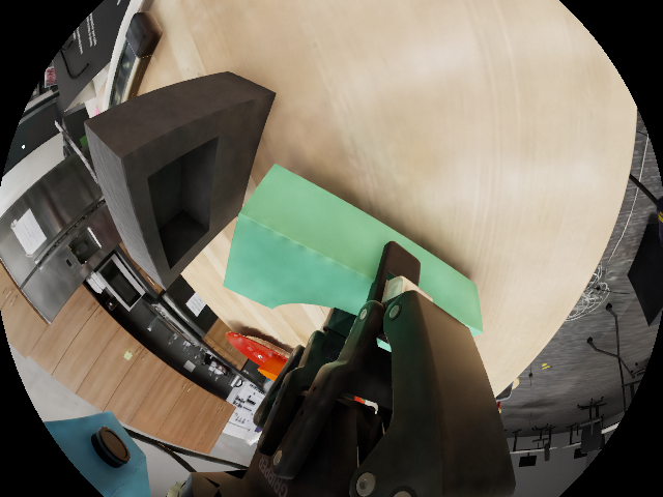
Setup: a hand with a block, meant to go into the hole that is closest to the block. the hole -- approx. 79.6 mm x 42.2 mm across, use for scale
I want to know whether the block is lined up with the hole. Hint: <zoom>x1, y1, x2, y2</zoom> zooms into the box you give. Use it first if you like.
<zoom>70, 10, 450, 390</zoom>
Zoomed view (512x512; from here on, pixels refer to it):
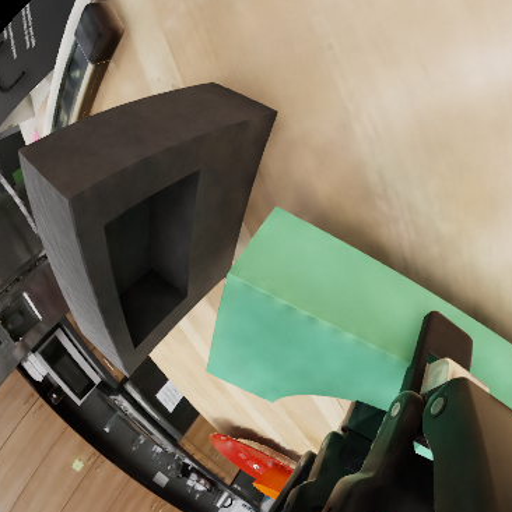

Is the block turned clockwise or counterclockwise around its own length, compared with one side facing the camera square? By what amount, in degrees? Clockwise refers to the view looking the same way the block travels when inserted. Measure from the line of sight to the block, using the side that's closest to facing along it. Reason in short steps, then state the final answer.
Across its leading end, its midline runs from (211, 336) to (250, 269)
Square to the camera, that would run from (212, 341) to (253, 258)
So it's rolled about 34° clockwise
Final answer: 34 deg clockwise

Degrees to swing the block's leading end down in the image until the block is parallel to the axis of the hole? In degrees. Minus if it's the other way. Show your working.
Leading end at (231, 299)
50 mm back along its center line: (340, 353)
If it were straight, that would be at (335, 370)
The difference has a component of 18.7 px up in the image
At about 2.43 px/mm, that's 18.7 / 2.43 = 7.7 mm
Its back end leans asin(7.7 / 50) = 9° that way, so its leading end points down in the image
Final answer: -9

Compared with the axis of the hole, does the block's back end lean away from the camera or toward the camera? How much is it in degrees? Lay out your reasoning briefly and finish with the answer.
If it were straight, the block would be seen about 75° from end-on
It's seen about 84° from end-on
Its back end leans 84 - 75 = 9° away from the camera, so its leading end points toward the camera
Final answer: 9 deg away

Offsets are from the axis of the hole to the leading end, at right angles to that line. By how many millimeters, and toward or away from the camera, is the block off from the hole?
4.5 mm away from the camera.

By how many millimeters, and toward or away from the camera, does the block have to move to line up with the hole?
4.5 mm toward the camera.

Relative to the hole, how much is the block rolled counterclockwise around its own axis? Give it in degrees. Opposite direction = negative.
0
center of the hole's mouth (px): (157, 271)
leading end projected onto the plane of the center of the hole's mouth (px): (173, 257)
